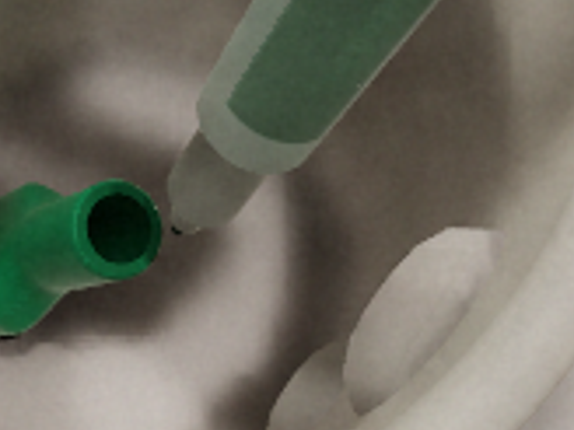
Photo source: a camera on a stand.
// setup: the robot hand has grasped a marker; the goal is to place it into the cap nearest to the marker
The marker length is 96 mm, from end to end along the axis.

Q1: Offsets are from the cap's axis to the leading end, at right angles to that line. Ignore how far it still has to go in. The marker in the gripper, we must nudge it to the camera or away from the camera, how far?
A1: To the camera, 2.3 mm.
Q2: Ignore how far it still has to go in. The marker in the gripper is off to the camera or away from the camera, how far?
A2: Away from the camera, 2.3 mm.
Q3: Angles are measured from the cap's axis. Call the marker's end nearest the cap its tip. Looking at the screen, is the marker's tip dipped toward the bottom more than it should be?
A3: Yes
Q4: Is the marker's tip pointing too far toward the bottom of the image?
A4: Yes
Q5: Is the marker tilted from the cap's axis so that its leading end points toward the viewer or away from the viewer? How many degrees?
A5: 3.9° away
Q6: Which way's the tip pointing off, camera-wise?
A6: Away from the camera.
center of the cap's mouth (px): (119, 228)
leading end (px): (176, 231)
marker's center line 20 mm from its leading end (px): (249, 127)
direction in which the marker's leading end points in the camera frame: [-0.26, 0.52, 0.82]
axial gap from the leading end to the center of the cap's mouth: 7.1 mm
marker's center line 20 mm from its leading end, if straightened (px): (294, 199)
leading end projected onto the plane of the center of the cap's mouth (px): (144, 240)
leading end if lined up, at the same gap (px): (150, 218)
